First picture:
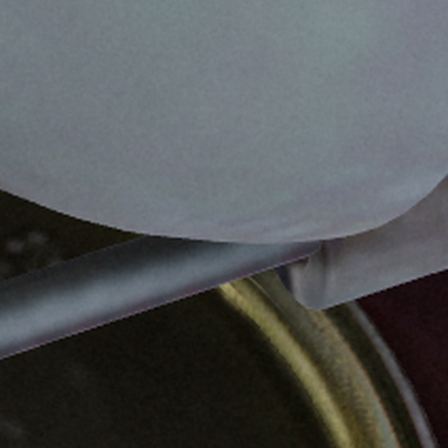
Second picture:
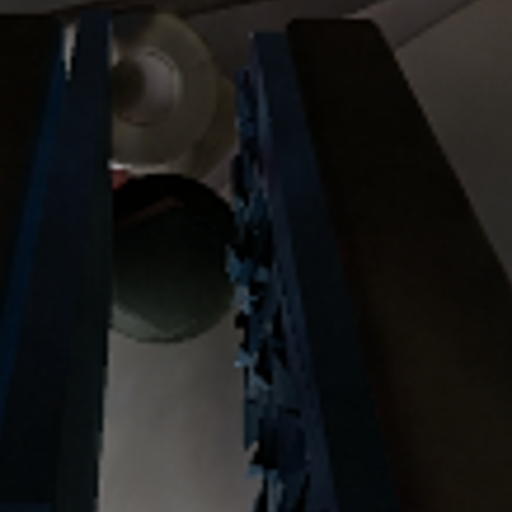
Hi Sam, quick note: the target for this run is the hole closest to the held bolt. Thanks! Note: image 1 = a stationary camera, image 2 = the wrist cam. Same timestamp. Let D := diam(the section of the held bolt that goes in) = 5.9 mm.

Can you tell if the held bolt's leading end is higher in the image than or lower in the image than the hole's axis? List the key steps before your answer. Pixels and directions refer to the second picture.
Leading end at (116, 199), hole at (142, 86)
Gap along the axis ≈ 1.9 mm
Pushed straight in, it lands at (114, 197)
Its miss has a component of 110.3 px toward the bottom of the picture
Scale that way ≈ 10.69 px/mm
Offset = 110.3 / 10.69 = 10.3 mm
Final answer: Lower
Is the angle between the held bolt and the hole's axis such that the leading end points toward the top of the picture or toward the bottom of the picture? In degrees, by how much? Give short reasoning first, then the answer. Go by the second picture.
Leading end at (116, 199)
30 mm back along its center line: (154, 249)
If it were straight, that would be at (158, 237)
The difference has a component of 12.1 px toward the bottom of the picture
At about 13.63 px/mm, that's 12.1 / 13.63 = 0.9 mm
Its rear end leans asin(0.9 / 30) = 2° that way, so its leading end points toward the top of the picture
Final answer: 2 degrees up
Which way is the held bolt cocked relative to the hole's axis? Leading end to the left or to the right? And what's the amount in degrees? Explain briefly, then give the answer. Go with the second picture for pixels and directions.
Leading end at (116, 199)
30 mm back along its center line: (154, 249)
If it were straight, that would be at (158, 237)
The difference has a component of 4.2 px to the left
At about 13.64 px/mm, that's 4.2 / 13.64 = 0.3 mm
Its rear end leans asin(0.3 / 30) = 1° that way, so its leading end points to the right
Final answer: 1 degree right
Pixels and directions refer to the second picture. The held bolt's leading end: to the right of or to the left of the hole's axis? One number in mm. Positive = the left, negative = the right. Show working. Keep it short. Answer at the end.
Leading end at (116, 199), hole at (142, 86)
Gap along the axis ≈ 1.9 mm
Pushed straight in, it lands at (114, 197)
Its miss has a component of 28.6 px to the left
Scale that way ≈ 10.63 px/mm
Offset = 28.6 / 10.63 = 2.7 mm
Final answer: 2.7
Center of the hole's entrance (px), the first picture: (288, 233)
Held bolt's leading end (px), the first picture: (310, 218)
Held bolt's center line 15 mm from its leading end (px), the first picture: (155, 269)
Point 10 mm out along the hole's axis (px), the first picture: (190, 266)
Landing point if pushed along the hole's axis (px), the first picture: (329, 212)
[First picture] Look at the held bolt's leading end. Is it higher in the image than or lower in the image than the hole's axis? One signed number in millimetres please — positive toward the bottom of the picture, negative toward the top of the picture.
-0.7
